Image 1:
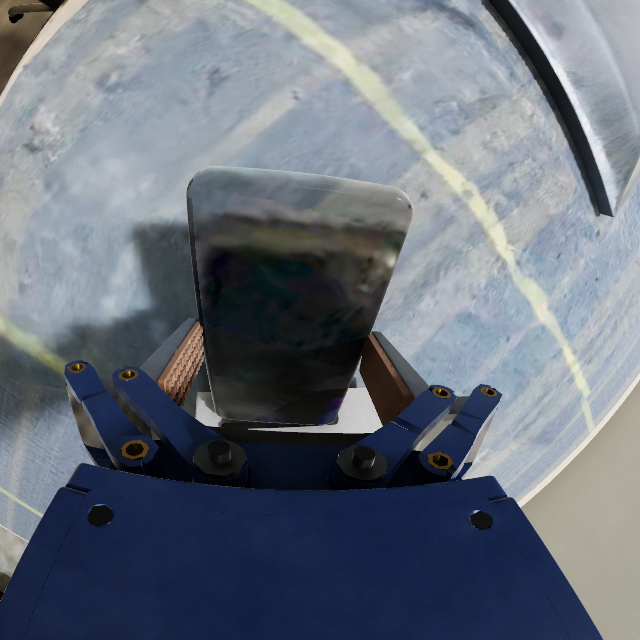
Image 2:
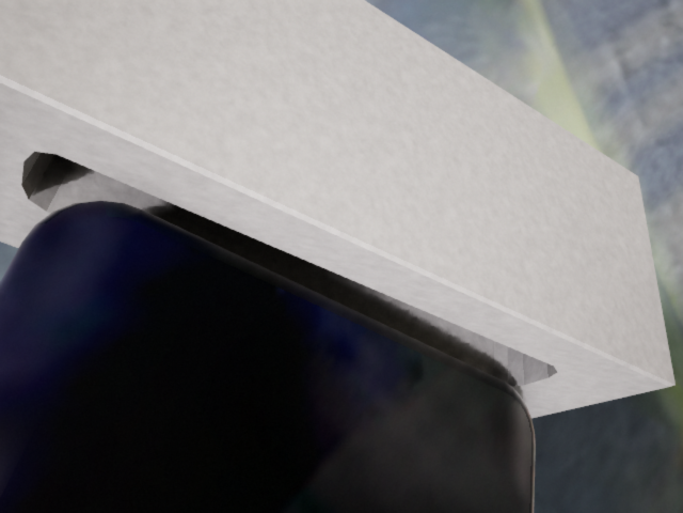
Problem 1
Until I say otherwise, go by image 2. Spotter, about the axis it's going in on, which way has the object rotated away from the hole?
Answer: Clockwise

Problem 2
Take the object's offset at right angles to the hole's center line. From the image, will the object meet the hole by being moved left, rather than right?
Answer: Yes

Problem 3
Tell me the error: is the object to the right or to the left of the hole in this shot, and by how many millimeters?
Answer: To the right, 2.0 millimeters

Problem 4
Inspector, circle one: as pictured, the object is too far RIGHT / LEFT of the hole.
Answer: Right

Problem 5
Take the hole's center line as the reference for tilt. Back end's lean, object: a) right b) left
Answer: b

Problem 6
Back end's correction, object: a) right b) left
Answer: a

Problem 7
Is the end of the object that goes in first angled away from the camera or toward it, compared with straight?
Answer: toward

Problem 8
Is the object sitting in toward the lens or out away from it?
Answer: out

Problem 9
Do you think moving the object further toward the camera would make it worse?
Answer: No

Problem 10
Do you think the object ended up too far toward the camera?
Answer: No
